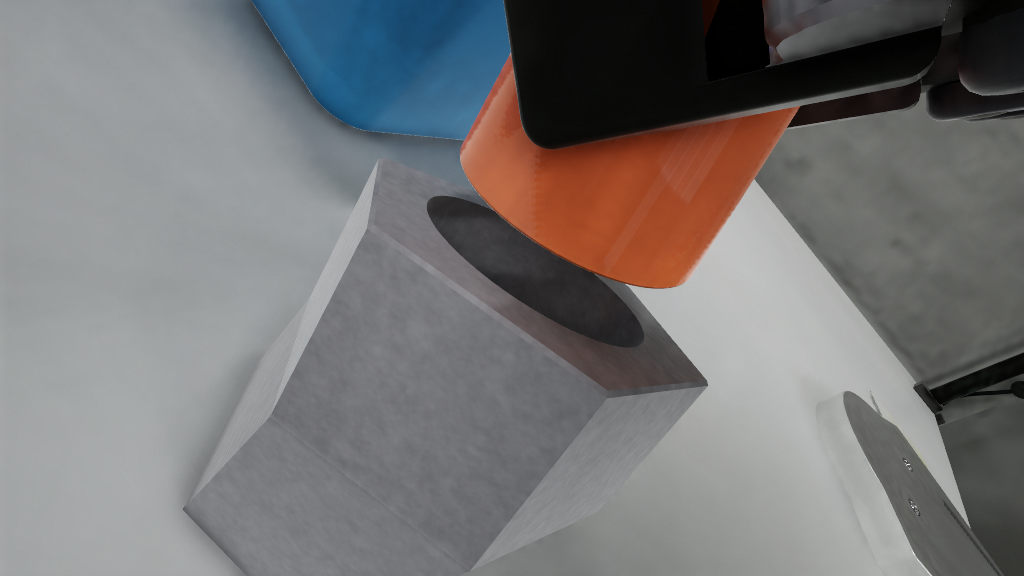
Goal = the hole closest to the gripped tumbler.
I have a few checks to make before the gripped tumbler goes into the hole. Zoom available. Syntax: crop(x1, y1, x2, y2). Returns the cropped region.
crop(370, 50, 760, 440)
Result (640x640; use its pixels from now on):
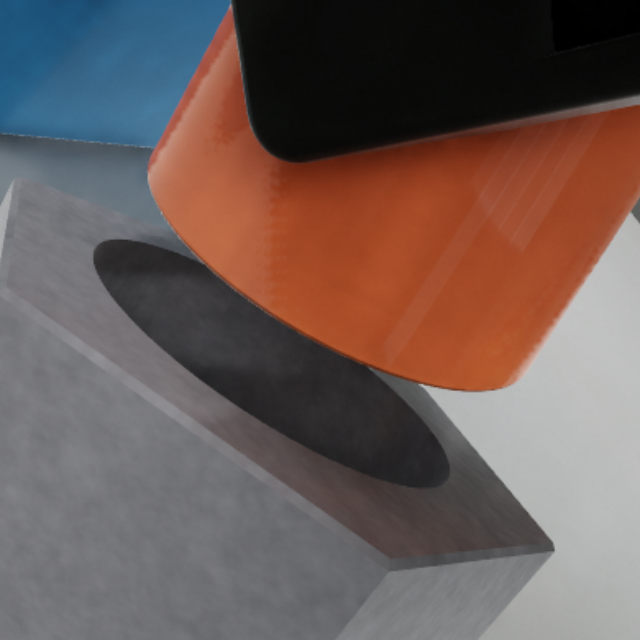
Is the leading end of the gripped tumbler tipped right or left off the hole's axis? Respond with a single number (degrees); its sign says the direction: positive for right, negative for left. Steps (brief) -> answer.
Leading end at [343, 252]
10 mm back along its center line: [396, 161]
If it were straight, that would be at [403, 161]
The difference has a component of 5.9 px left
At about 10.83 px/mm, that's 5.9 / 10.83 = 0.5 mm
Its rear end leans asin(0.5 / 10) = 3° that way, so its leading end points right
=> +3
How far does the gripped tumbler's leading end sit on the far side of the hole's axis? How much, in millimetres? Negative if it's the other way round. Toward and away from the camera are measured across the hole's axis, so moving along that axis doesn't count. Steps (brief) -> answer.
Leading end at [343, 252], hole at [277, 352]
Gap along the axis ≈ 12.1 mm
Pushed straight in, it lands at [277, 352]
Its miss has a component of 0.2 px to the far side
Scale that way ≈ 2.45 px/mm
Offset = 0.2 / 2.45 = 0.1 mm
=> +0.1
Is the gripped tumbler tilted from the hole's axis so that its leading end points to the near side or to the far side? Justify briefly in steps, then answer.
If it were straight, the gripped tumbler would be seen about 84° from end-on
It's seen about 70° from end-on
Its rear end leans 84 - 70 = 14° to the near side, so its leading end points to the far side
=> far side
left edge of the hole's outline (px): [107, 240]
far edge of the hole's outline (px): [300, 318]
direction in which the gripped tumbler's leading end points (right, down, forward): [-0.41, 0.74, 0.53]
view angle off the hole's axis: 76°
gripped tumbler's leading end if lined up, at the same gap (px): [343, 252]
